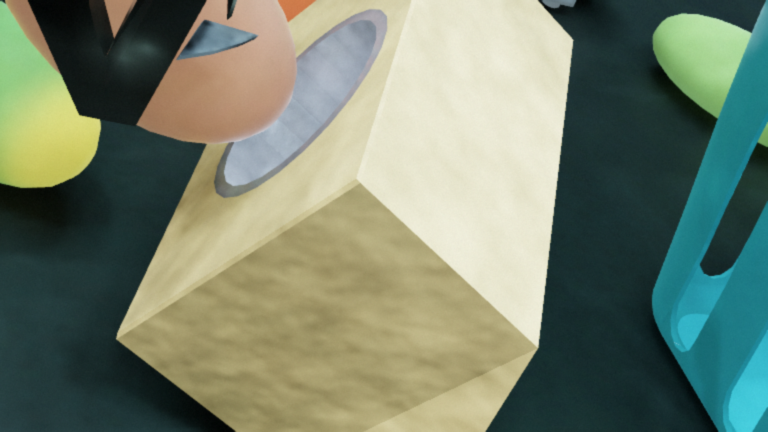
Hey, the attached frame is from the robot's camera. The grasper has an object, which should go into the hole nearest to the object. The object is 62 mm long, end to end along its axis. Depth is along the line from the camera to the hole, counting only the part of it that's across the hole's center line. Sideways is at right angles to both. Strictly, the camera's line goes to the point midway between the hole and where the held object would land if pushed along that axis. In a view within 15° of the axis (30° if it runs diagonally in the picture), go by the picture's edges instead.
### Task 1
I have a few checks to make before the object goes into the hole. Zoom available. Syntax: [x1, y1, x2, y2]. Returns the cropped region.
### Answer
[60, 0, 480, 420]
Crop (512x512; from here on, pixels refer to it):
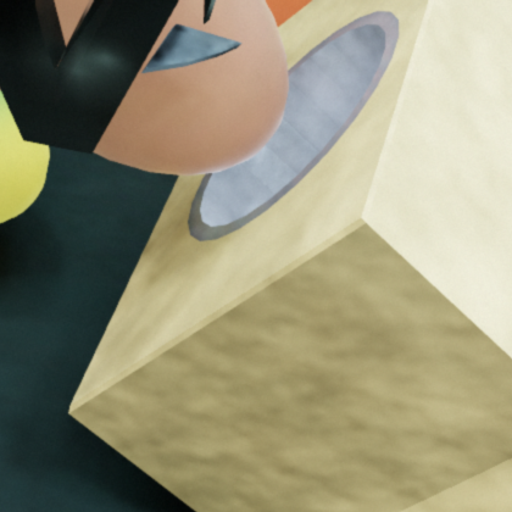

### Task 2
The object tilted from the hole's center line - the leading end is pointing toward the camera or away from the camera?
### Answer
Toward

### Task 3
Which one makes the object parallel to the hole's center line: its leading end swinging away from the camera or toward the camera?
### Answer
Away
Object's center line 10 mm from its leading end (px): [218, 98]
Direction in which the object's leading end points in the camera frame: [0.73, 0.59, 0.34]

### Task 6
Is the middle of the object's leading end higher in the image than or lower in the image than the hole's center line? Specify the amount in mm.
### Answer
Lower, 4.3 mm

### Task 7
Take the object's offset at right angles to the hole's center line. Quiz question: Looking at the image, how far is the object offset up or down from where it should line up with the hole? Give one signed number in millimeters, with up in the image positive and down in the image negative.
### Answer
-4.3 mm

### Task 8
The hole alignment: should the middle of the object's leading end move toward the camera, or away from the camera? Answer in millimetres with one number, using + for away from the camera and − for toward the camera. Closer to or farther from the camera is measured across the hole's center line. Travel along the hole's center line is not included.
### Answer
6.8

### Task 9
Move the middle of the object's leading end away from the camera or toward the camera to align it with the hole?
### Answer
Away
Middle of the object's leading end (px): [268, 139]

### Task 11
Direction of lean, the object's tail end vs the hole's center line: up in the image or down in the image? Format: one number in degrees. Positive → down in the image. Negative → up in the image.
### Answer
4

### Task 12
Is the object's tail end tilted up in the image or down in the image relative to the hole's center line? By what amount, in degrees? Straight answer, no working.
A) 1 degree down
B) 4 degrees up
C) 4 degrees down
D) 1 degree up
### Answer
C
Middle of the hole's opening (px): [290, 123]
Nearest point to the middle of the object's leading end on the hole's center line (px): [278, 111]
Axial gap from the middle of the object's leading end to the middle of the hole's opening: 2.8 mm
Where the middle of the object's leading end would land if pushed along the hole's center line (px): [281, 151]
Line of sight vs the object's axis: 77 degrees
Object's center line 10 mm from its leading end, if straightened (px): [221, 96]
